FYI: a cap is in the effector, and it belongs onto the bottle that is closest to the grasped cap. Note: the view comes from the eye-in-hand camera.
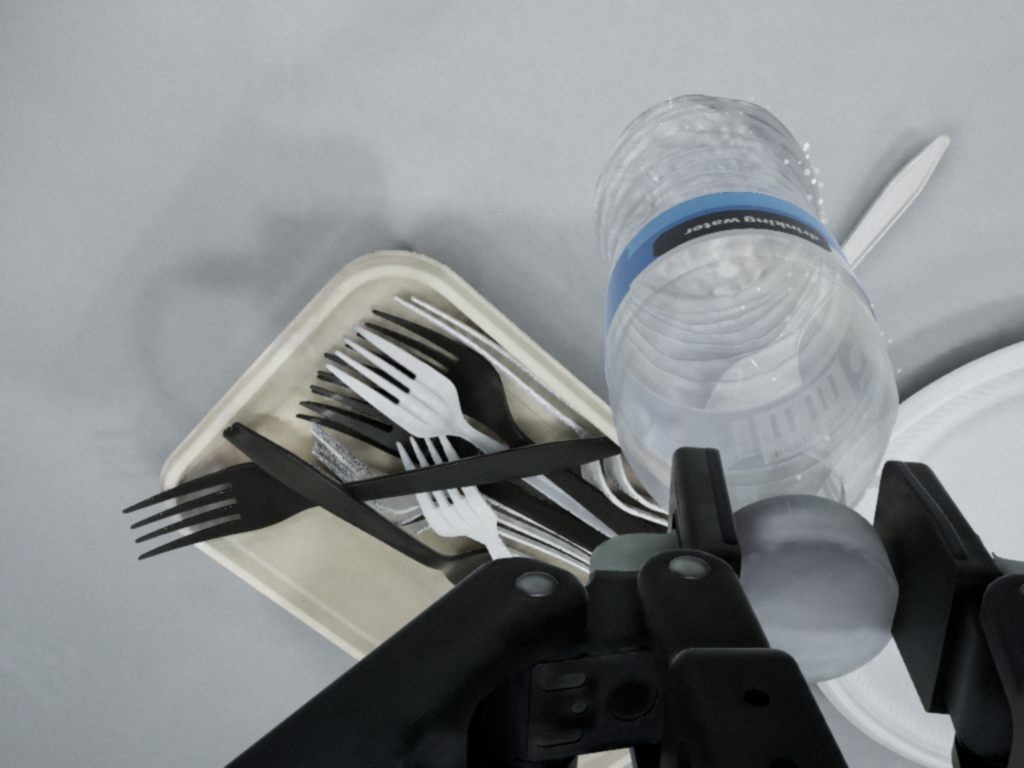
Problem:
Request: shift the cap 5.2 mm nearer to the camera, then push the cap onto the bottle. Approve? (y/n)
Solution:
No. That move goes the wrong way. Move the cap 5.2 mm further from the camera. Then push it straight on.
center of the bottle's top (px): (782, 537)
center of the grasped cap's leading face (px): (789, 565)
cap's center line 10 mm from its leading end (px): (799, 608)
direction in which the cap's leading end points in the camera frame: [0.08, -0.49, 0.87]
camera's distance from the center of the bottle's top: 18.7 cm
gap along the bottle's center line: 14.0 mm
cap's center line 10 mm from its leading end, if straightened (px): (800, 607)
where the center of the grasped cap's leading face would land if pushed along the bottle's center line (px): (777, 514)
